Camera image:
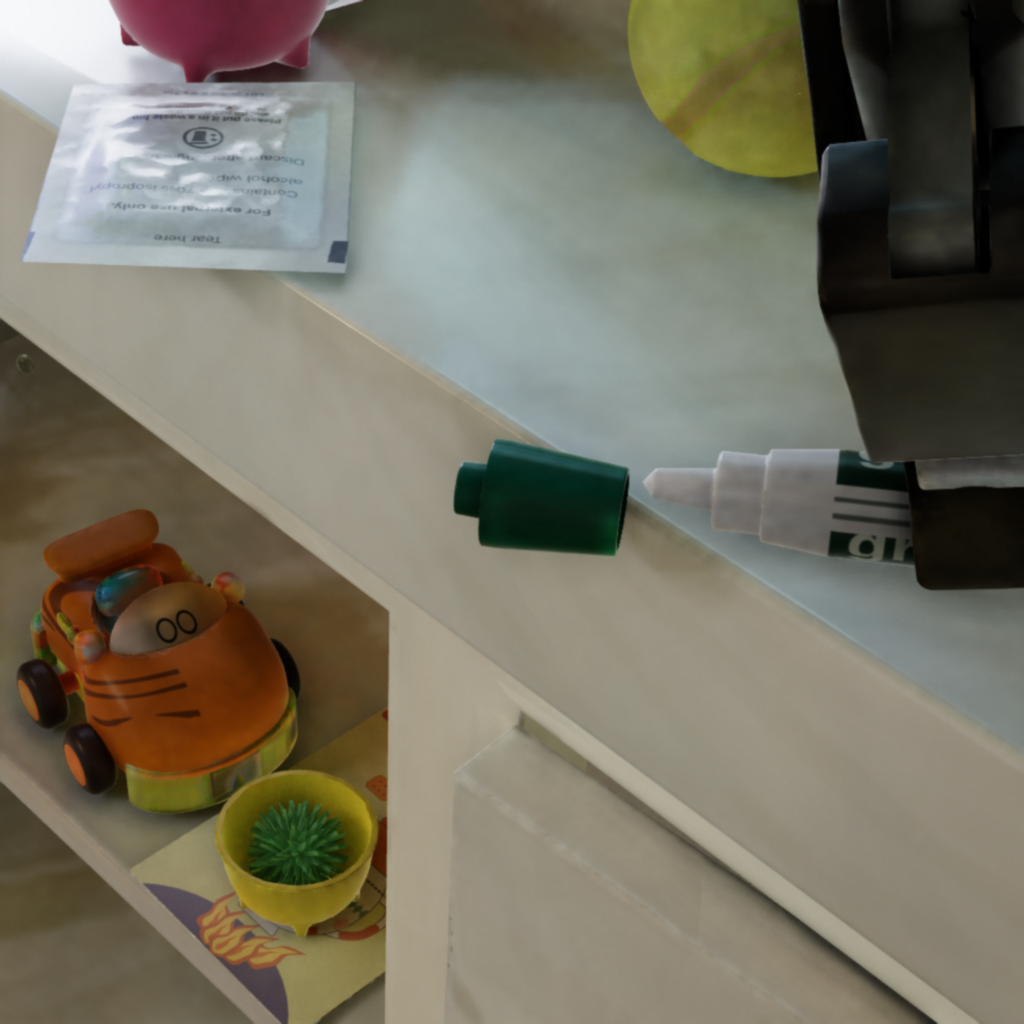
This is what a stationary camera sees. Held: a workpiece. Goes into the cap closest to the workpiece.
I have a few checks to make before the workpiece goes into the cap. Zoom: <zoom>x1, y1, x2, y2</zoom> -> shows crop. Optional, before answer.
<zoom>510, 400, 770, 660</zoom>
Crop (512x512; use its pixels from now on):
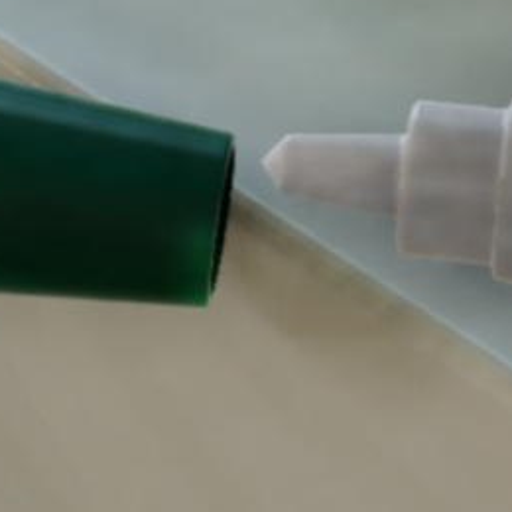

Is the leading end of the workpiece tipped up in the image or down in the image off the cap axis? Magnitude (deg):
Down, 2°

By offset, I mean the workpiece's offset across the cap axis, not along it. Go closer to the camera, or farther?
Farther.

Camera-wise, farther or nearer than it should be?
Nearer

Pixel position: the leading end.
[260, 161]

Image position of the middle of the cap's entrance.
[222, 221]

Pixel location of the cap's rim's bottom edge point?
[210, 297]

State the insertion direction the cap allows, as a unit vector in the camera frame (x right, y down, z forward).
[-0.98, -0.15, 0.12]

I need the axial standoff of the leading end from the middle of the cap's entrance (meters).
0.0029 m

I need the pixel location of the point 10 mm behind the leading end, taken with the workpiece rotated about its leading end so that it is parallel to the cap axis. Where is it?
[380, 179]

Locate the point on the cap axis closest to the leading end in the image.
[256, 226]

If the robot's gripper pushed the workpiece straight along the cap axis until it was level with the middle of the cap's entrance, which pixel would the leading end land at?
[225, 155]

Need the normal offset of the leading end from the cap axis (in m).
0.0100 m
